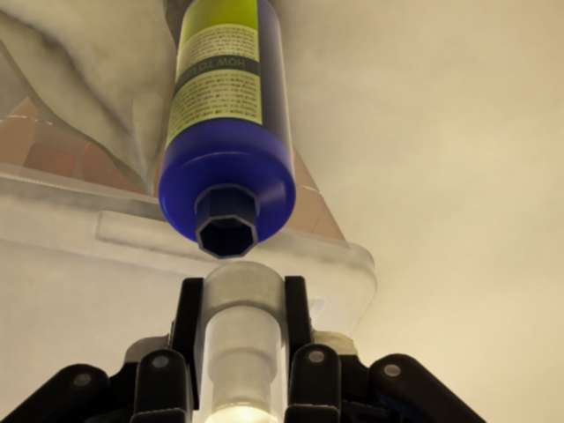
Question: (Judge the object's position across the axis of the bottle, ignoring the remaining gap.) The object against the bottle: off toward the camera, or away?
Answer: away

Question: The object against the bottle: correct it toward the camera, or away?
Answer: toward the camera

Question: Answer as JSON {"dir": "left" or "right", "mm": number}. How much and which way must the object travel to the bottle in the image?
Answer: {"dir": "left", "mm": 6}

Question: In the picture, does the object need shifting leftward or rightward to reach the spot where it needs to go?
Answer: It needs shifting leftward.

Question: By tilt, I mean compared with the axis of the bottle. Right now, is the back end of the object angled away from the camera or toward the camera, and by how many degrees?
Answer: Toward the camera, 7 degrees

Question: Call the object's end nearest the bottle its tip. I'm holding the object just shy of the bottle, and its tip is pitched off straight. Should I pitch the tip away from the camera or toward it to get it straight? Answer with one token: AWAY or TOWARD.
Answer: TOWARD
